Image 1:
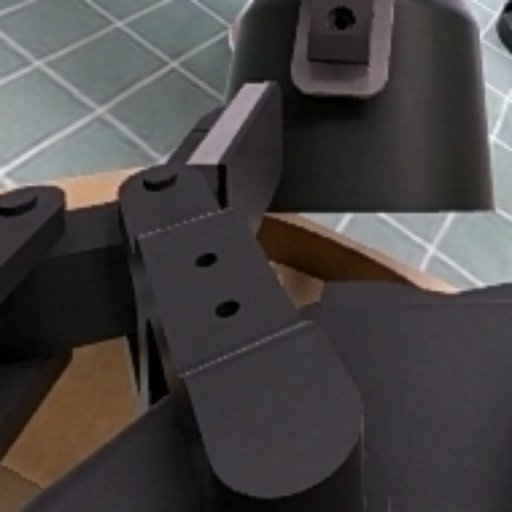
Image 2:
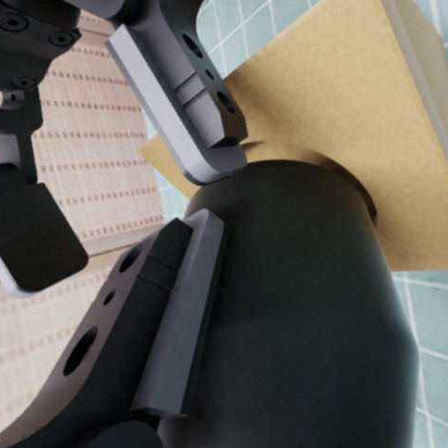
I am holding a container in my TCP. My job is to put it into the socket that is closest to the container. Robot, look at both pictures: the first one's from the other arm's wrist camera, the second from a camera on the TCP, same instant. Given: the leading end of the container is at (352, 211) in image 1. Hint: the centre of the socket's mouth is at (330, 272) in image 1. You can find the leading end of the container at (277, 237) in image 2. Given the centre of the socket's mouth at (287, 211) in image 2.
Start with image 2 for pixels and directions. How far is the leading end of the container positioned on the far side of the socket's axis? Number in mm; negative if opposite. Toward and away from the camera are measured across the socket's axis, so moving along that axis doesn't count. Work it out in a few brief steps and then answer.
Image 2: leading end at (277, 237), socket at (287, 211)
Image 1: leading end at (352, 211), socket at (330, 272)
Let g be the gap along the axis, d the offset away from image 2's camera, and s the offset to the right in image 2
s ≈ 0.0 mm
In image 2 it looks 11.8 mm out along the axis: 0.8 g + 0.59 d = 11.8
In image 1 it looks -0.6 mm across the axis (right is positive): 0.81 d - 0.59 s = -0.6
Solving: g = 15.3 mm, d = -0.7 mm
Final answer: -0.7
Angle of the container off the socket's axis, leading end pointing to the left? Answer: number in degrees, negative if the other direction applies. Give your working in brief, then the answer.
Leading end at (277, 237)
50 mm back along its center line: (281, 384)
If it were straight, that would be at (218, 378)
The difference has a component of 57.7 px to the right
At about 3.68 px/mm, that's 57.7 / 3.68 = 15.7 mm
Its rear end leans asin(15.7 / 50) = 18° that way, so its leading end points to the left
Final answer: 18
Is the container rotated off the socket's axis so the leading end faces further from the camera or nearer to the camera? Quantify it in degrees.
14° further
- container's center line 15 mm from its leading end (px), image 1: (355, 150)
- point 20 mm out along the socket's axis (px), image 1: (361, 193)
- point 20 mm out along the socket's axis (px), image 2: (272, 247)
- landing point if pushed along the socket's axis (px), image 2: (288, 210)
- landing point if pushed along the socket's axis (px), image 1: (328, 271)
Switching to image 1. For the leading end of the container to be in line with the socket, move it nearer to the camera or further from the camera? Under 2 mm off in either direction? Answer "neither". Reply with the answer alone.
neither
